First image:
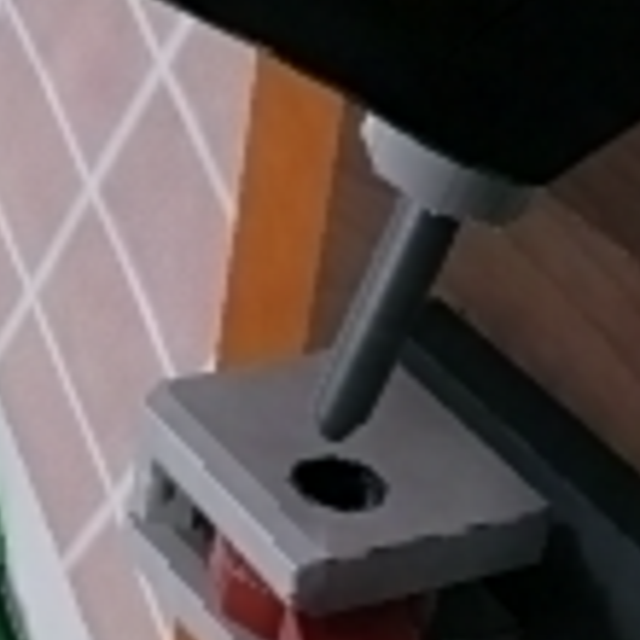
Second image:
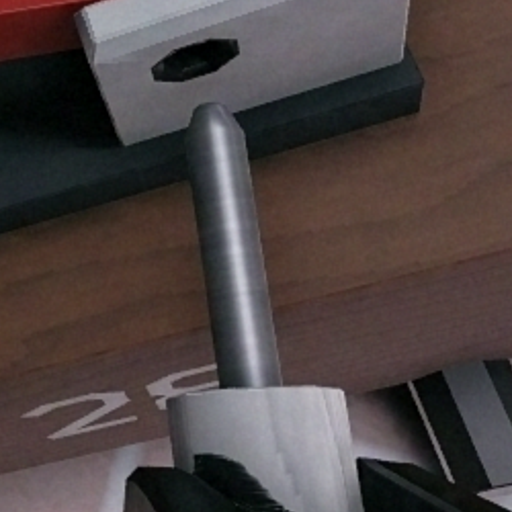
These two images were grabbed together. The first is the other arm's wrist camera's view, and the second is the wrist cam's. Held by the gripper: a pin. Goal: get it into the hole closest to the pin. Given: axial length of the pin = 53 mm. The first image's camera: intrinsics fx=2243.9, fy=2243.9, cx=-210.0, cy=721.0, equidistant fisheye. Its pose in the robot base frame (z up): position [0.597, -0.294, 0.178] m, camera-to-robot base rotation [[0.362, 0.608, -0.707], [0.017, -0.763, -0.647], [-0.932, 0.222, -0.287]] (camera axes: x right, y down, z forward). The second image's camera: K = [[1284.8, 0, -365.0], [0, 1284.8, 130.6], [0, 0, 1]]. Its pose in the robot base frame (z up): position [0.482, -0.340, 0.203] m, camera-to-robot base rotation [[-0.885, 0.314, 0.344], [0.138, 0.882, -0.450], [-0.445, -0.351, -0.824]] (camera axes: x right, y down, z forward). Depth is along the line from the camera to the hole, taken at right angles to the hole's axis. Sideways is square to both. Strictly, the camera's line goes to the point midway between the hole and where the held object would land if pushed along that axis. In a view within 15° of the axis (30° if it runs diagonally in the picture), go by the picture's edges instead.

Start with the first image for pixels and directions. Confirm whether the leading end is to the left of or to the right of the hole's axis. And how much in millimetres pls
1.6 mm left
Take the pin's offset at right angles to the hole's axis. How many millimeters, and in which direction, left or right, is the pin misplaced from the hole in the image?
1.6 mm, left
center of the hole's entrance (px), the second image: [194, 60]
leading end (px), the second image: [209, 105]
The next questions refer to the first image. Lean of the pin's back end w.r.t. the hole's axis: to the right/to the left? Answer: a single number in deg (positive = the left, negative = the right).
-12.0
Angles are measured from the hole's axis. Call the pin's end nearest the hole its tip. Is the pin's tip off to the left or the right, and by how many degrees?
The left, 12.0°
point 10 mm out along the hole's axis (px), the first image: [358, 380]
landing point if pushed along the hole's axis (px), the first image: [317, 491]
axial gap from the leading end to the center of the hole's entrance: 5.7 mm
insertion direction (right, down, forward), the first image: [-0.02, 0.76, 0.65]
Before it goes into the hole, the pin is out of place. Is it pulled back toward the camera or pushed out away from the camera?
Pulled back
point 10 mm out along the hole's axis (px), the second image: [230, 153]
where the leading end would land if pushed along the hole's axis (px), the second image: [188, 52]
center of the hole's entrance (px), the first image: [338, 484]
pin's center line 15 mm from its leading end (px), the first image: [395, 287]
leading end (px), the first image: [328, 432]
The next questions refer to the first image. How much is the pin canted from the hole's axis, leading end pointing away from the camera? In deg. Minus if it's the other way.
4.7
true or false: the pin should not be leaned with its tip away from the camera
true
